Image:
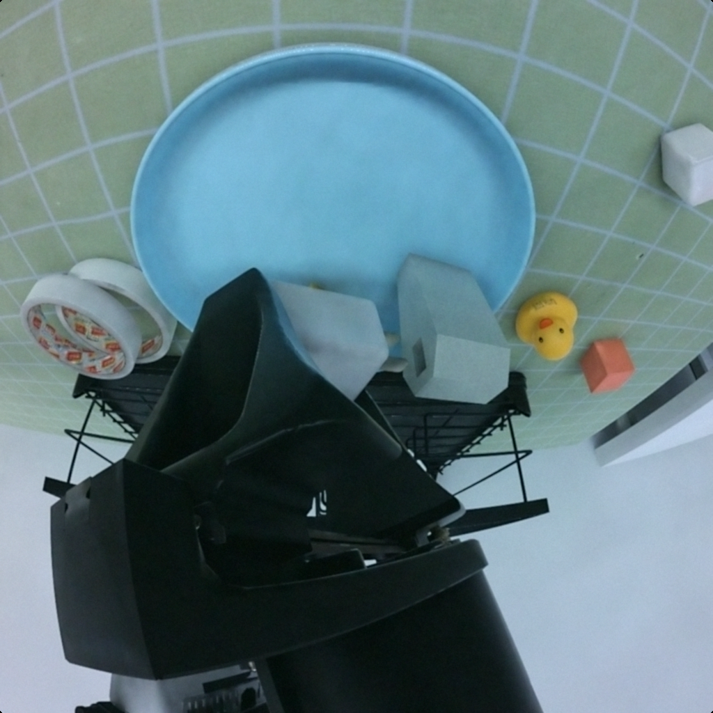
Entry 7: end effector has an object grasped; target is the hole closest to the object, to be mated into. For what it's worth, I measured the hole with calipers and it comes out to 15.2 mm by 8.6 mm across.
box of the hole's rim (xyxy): [412, 336, 426, 378]
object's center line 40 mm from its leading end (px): [304, 338]
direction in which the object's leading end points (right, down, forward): [0.89, 0.13, 0.43]
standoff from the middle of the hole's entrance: 7.8 mm
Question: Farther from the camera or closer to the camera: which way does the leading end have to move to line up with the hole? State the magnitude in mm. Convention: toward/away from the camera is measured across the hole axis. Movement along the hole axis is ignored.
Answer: closer, 0.6 mm
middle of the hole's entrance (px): [419, 357]
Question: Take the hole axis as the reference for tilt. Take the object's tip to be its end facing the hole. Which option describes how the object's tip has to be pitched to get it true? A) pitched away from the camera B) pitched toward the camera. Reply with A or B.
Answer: B
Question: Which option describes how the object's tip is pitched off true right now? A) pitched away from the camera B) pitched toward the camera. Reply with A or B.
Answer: A
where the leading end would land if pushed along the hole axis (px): [418, 355]
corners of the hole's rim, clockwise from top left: [421, 336], [426, 367], [416, 378], [412, 347]
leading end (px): [401, 352]
